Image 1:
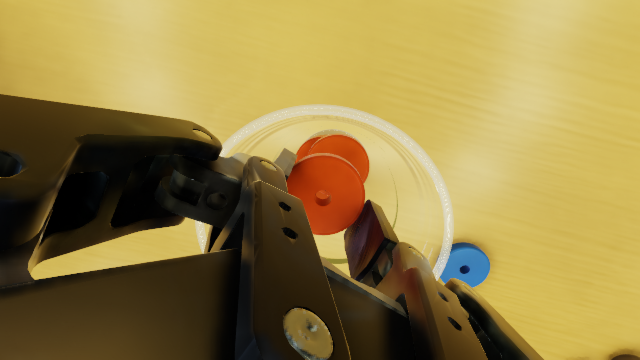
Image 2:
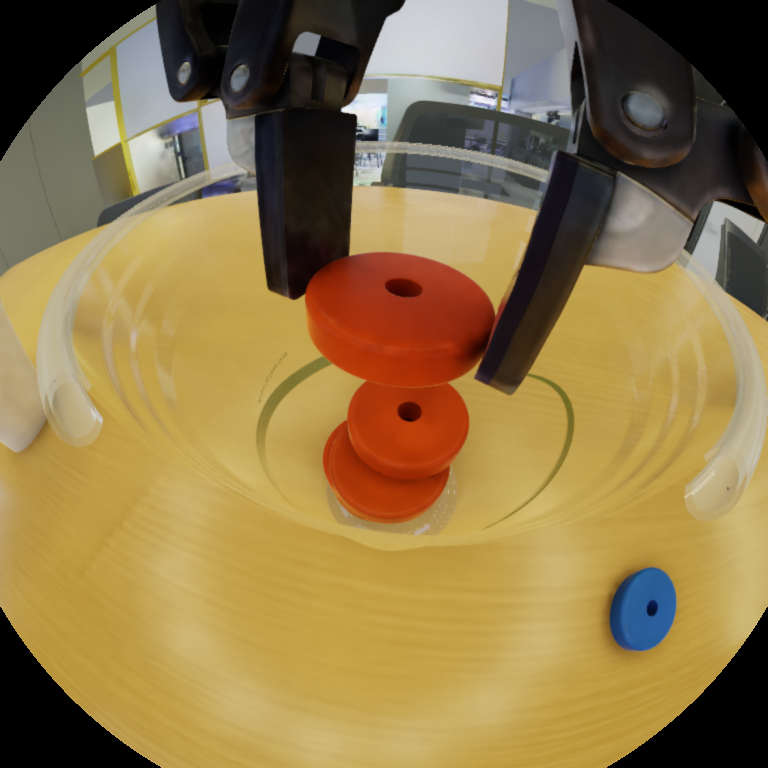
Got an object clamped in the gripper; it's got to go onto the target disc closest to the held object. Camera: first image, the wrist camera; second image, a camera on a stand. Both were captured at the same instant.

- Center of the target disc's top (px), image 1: [337, 167]
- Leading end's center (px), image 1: [322, 191]
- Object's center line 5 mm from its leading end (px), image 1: [322, 195]
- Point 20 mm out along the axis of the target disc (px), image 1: [336, 178]
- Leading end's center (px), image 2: [397, 324]
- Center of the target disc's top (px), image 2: [409, 411]
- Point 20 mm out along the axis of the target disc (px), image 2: [416, 364]
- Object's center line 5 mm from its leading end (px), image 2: [400, 304]
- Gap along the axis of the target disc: 34.7 mm
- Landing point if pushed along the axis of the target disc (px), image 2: [391, 418]
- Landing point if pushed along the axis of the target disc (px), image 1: [327, 171]

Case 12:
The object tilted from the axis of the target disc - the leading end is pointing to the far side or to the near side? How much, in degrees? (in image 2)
Near side, 2 deg

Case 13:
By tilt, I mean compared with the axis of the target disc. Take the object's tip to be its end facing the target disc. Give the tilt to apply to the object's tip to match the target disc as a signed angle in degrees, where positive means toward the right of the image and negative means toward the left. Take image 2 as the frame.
+4°

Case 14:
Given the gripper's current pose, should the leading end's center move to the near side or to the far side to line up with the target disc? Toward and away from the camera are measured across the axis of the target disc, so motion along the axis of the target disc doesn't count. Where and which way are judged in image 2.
Far side

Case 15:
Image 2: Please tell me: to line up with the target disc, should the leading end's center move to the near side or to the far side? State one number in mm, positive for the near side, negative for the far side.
-3.4

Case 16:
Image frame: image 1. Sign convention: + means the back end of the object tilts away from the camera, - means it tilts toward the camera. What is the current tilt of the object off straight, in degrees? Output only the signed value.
-2

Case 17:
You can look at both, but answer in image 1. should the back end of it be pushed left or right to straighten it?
left

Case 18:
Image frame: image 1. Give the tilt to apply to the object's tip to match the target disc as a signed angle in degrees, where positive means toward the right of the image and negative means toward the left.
+4°
